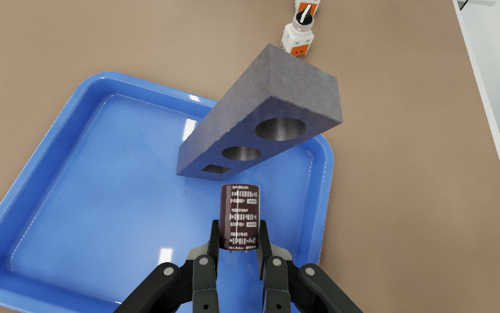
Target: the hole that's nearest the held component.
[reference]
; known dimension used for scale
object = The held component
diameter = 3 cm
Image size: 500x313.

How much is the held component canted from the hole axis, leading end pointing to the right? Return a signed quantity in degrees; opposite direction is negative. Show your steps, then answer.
Leading end at [240, 185]
30 mm back along its center line: [239, 227]
If it were straight, that would be at [239, 227]
The difference has a component of 0.5 px to the left
At about 1.39 px/mm, that's 0.5 / 1.39 = 0.4 mm
Its back end leans asin(0.4 / 30) = 1° that way, so its leading end points to the right
=> 1
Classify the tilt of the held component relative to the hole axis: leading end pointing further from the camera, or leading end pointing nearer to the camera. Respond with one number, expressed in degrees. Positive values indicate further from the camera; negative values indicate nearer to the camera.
-8
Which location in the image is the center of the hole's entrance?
[241, 154]
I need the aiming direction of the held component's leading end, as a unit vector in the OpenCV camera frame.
[0.02, -0.98, 0.22]
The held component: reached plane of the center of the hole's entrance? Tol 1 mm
no
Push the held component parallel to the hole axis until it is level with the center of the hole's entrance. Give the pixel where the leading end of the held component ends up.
[241, 148]
